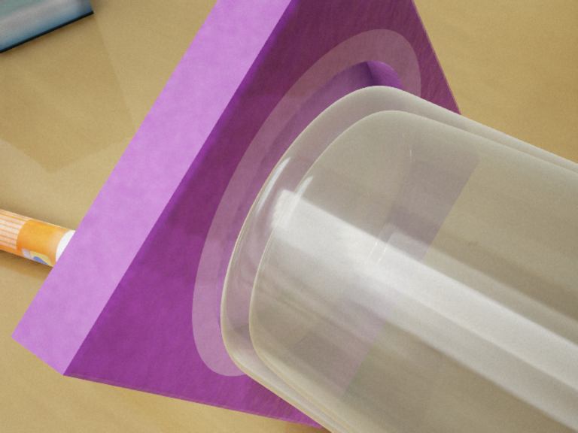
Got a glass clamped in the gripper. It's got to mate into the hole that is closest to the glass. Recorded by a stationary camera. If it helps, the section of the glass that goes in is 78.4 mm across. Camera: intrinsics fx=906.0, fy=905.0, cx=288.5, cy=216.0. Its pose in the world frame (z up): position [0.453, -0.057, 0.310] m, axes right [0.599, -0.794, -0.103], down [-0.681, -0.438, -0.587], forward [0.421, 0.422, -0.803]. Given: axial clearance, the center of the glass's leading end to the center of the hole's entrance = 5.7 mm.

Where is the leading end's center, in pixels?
(313, 226)
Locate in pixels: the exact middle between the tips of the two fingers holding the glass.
(515, 381)
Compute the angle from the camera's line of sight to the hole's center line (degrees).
67°
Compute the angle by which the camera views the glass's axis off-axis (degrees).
66°
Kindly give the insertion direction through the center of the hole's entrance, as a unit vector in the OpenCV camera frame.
[-0.79, -0.44, 0.42]
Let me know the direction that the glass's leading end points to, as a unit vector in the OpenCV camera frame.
[-0.79, -0.43, 0.43]
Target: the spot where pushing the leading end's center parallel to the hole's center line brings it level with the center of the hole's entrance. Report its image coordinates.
(295, 216)
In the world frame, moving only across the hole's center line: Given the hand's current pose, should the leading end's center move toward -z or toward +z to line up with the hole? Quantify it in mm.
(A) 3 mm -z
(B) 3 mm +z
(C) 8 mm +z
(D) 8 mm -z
D
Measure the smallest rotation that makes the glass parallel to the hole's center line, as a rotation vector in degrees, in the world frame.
[0, 0, 0]
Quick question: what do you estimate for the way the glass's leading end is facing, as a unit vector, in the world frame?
[0.00, 1.00, -0.01]
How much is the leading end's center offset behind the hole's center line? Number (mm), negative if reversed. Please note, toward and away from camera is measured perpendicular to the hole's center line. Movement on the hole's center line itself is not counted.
-11
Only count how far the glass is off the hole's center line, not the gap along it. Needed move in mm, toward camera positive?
-11 mm
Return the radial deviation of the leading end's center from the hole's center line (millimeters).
12 mm
